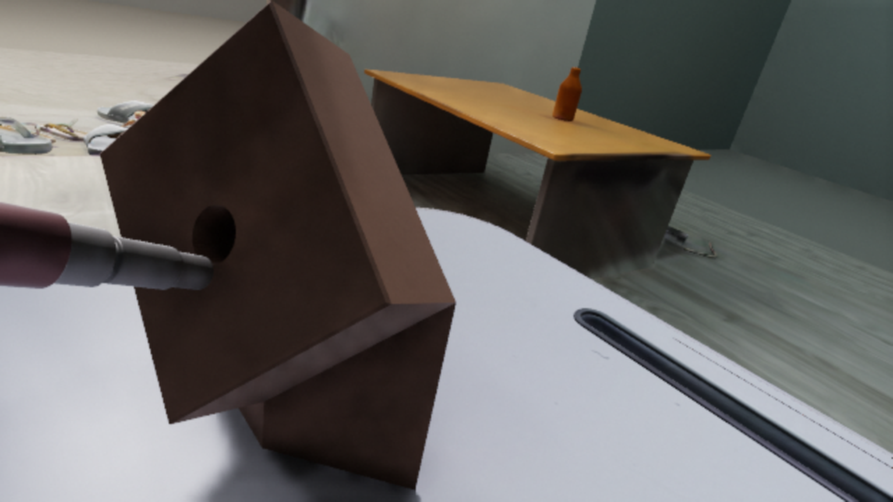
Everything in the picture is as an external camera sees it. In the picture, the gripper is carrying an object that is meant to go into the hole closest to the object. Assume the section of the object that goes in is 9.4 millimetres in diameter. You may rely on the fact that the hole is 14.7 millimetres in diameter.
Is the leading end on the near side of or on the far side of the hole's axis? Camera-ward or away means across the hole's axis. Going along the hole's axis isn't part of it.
near side
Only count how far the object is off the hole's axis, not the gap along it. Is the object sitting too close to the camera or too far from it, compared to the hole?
Too close
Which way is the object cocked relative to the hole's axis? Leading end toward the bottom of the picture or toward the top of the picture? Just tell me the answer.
down
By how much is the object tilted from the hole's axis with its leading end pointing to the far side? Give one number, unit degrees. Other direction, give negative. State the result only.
0
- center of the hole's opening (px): x=213, y=234
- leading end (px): x=203, y=273
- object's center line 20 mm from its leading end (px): x=120, y=261
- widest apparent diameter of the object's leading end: 34 px
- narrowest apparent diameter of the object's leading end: 24 px
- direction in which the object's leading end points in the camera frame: [0.42, 0.16, 0.90]
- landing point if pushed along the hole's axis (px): x=215, y=274
